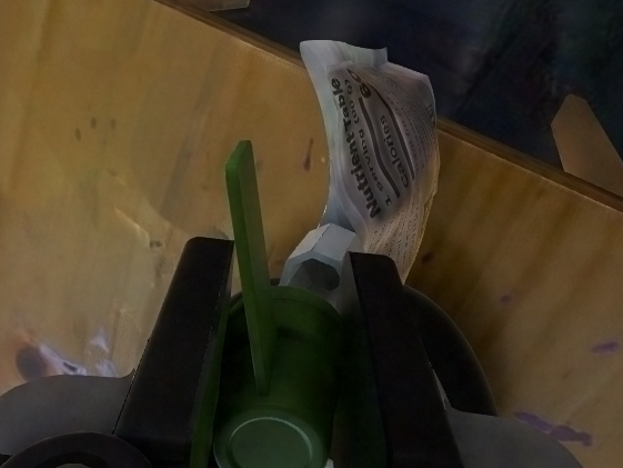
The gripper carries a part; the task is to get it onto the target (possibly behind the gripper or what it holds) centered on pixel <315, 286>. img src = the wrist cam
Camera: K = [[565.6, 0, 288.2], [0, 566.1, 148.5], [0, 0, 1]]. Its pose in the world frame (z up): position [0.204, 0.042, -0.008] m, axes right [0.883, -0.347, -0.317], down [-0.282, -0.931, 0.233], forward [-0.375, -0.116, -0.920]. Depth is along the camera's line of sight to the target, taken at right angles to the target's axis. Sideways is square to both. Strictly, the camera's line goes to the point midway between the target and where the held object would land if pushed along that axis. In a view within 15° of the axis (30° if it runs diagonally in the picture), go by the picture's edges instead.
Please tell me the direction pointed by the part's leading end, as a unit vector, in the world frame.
[-0.20, 0.13, -0.97]
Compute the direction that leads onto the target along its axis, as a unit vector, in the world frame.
[0.00, 0.00, -1.00]
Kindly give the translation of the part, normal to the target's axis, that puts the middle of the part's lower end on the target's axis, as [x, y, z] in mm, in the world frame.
[1.5, 1.6, 0.0]
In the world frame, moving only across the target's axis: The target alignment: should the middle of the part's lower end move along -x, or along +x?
+x
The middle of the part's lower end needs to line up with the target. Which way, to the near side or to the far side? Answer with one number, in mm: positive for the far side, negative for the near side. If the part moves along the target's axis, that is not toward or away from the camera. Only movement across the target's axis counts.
-2.2
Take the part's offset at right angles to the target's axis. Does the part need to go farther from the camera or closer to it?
Closer to the camera, by 2.2 mm.
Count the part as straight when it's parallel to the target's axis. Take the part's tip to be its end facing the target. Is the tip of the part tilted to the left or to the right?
The tip is tilted to the left.
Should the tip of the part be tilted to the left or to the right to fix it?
The tip should be tilted to the right.
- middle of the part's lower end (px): (285, 340)
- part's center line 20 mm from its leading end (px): (267, 452)
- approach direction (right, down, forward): [0.32, -0.23, 0.92]
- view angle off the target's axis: 32°
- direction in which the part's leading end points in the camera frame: [0.09, -0.29, 0.95]
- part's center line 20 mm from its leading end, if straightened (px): (226, 439)
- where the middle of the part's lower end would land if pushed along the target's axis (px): (310, 297)
